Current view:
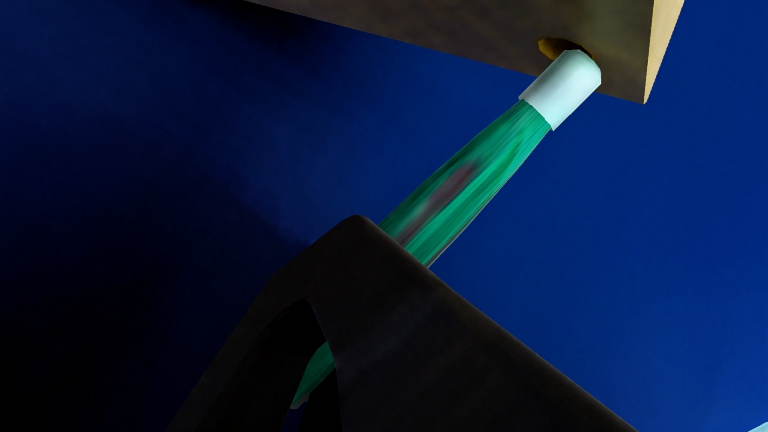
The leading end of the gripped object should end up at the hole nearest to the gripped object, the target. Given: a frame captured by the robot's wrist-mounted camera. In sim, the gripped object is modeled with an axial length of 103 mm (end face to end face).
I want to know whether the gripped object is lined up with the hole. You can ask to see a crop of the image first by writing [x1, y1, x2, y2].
[300, 0, 700, 400]
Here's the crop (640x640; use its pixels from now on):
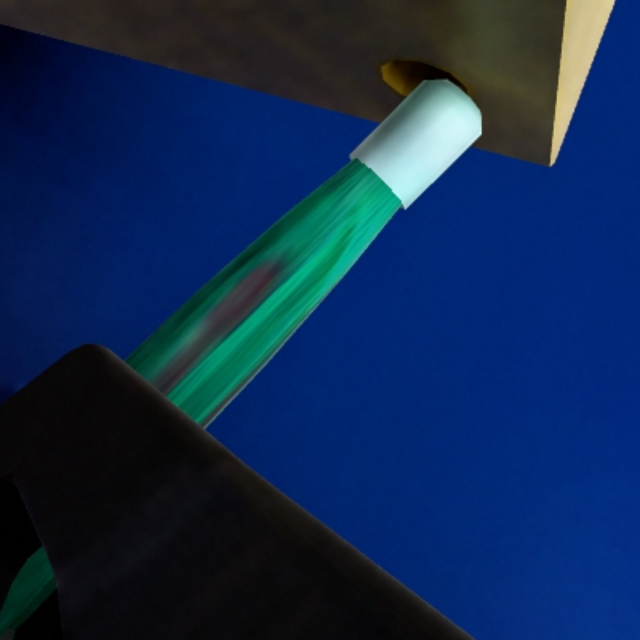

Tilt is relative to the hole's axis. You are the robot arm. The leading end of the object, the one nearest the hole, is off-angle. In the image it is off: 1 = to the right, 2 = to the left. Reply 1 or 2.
1

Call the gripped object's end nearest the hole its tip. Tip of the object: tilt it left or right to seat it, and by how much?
Left by 24°

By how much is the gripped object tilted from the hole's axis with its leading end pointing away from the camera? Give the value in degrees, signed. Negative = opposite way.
-10

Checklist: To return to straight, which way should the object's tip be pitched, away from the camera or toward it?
The tip should be pitched 10° away from the camera.

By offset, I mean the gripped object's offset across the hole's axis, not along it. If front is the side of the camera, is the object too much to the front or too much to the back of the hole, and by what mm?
Too much to the front, 4 mm.

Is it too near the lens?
Yes
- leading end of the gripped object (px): x=463, y=96
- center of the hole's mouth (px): x=424, y=83
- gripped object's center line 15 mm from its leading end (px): x=308, y=250
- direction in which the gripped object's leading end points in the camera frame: [0.70, -0.70, -0.10]
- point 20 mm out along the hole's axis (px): x=326, y=331
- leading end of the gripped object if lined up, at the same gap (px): x=415, y=106
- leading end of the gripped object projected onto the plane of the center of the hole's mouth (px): x=472, y=71
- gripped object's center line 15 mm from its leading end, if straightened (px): x=386, y=292
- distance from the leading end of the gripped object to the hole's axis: 5 mm
